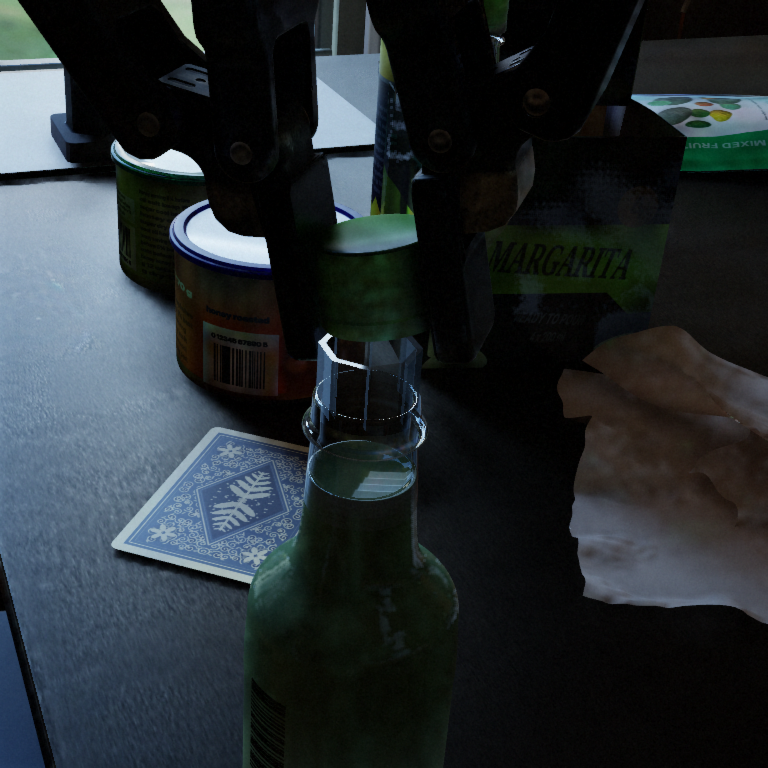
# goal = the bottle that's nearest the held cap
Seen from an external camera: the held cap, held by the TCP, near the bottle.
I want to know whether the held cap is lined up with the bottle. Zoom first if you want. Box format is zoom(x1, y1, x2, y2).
zoom(250, 190, 480, 420)
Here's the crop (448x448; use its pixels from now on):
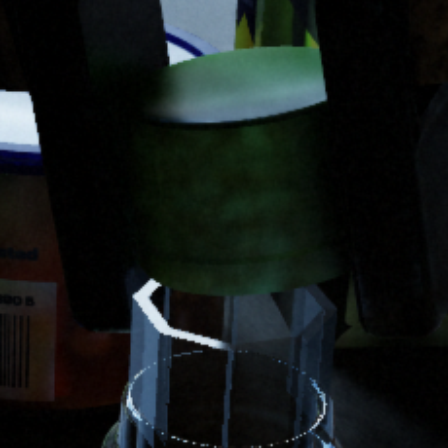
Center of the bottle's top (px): (235, 302)
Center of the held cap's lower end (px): (263, 247)
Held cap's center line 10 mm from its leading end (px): (251, 156)
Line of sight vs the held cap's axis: 69.1°
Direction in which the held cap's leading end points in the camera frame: [0.12, 0.91, 0.40]
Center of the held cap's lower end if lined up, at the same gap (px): (237, 275)
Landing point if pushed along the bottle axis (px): (261, 274)

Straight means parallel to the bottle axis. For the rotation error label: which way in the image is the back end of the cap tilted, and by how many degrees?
Left, 10.6°

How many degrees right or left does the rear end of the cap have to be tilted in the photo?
10.6° right.

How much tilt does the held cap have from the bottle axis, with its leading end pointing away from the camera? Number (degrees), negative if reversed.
-5.0

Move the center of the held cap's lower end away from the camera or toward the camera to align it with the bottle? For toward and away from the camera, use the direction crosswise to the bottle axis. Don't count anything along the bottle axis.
Toward
